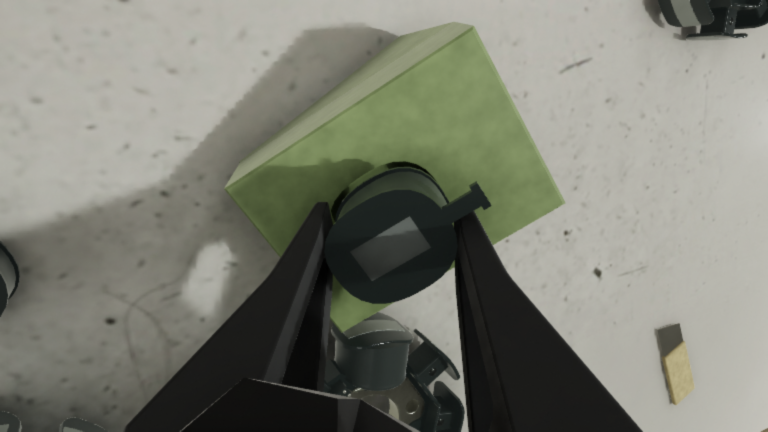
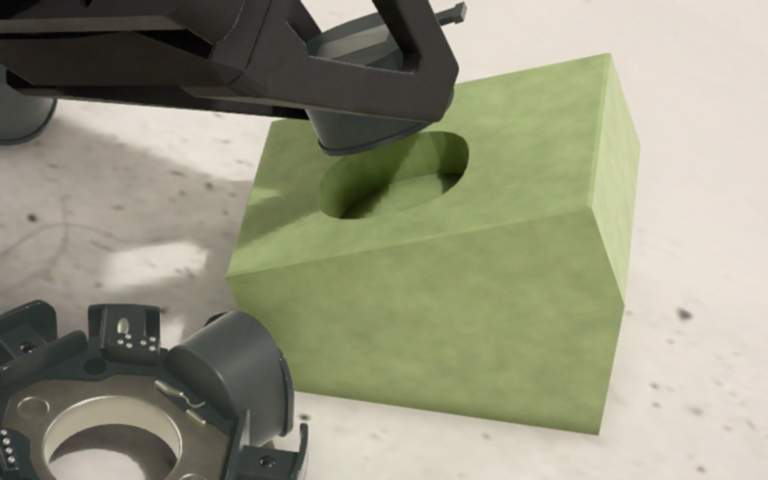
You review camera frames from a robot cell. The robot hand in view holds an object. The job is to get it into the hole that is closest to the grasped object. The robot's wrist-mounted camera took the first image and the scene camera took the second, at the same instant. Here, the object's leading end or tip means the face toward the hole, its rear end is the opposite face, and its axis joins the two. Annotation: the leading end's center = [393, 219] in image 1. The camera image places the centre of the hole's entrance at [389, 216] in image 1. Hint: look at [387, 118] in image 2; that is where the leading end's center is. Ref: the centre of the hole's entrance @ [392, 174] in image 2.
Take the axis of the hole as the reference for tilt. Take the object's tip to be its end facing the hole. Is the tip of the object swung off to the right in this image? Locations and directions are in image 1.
Yes.
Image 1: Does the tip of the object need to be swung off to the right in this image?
No.
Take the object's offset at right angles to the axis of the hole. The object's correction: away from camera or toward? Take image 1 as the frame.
Away from the camera.
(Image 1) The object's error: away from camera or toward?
Toward the camera.
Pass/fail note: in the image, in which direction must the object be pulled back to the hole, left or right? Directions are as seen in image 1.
Left
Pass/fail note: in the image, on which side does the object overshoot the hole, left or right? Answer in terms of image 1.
Right
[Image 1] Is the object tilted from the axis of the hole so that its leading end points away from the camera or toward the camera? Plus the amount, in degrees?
away, 3°
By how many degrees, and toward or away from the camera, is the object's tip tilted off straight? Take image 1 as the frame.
3 degrees, away from the camera.
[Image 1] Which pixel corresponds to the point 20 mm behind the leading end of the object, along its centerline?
[390, 249]
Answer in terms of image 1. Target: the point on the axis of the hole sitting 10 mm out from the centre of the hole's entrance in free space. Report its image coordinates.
[392, 229]
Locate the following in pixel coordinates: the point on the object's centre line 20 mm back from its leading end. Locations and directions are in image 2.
[353, 44]
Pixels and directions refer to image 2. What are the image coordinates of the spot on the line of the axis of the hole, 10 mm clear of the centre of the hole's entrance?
[379, 139]
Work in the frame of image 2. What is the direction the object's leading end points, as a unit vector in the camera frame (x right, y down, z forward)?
[0.39, 0.82, 0.43]
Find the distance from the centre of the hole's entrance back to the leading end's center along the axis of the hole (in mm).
12.9 mm
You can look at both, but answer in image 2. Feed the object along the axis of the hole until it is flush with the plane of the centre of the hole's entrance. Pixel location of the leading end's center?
[404, 163]
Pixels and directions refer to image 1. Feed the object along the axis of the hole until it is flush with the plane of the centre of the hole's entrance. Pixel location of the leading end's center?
[389, 203]
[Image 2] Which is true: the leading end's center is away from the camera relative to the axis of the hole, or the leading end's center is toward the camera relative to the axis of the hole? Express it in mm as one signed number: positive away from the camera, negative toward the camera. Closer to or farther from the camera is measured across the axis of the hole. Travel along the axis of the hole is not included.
2.7
